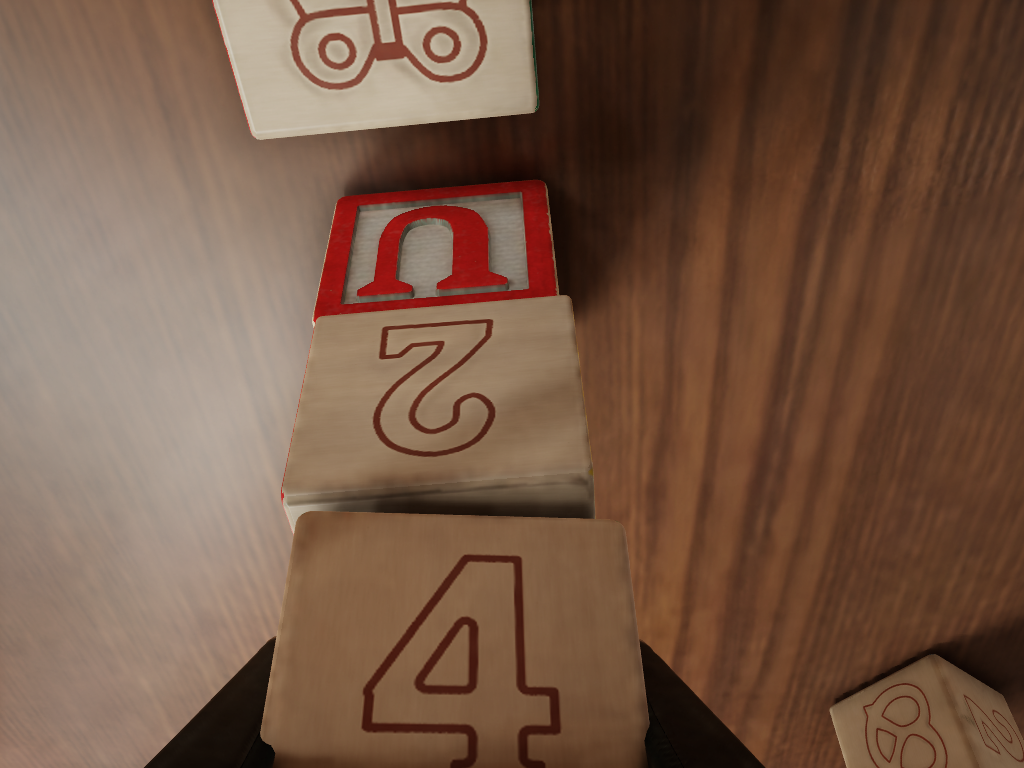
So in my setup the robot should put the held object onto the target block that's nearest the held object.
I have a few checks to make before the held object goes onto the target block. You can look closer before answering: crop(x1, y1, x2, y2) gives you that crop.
crop(130, 248, 650, 768)
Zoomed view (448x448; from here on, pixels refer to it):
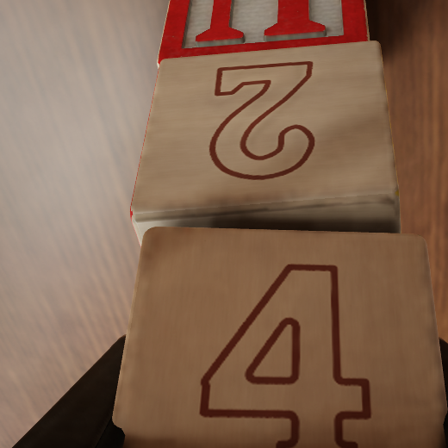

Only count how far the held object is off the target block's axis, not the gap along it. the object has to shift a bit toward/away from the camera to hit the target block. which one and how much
away, 1.5 mm

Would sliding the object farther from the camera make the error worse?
No

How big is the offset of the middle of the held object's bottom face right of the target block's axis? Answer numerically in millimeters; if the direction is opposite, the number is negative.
0.4

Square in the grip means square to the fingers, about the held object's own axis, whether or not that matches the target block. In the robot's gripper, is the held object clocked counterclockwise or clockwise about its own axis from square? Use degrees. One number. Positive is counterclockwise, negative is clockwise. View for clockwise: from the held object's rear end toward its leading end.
-0.5

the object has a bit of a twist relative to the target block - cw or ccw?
cw

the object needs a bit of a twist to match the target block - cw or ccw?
ccw

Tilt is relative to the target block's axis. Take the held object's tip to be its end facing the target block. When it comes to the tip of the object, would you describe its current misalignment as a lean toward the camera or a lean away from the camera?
Toward

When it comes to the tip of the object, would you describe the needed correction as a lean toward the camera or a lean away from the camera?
Away

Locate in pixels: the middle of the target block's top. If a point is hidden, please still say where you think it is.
[279, 286]

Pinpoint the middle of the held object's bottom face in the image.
[282, 304]

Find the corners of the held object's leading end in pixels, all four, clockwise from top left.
[142, 222], [428, 230], [392, 368], [162, 364]

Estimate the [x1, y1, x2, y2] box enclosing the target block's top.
[124, 192, 407, 363]

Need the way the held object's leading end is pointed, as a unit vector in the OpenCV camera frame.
[-0.02, -0.71, 0.70]

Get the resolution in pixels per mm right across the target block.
8.3

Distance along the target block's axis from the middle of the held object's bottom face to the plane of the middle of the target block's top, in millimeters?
3.7 mm

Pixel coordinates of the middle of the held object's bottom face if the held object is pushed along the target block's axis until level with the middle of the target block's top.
[282, 279]
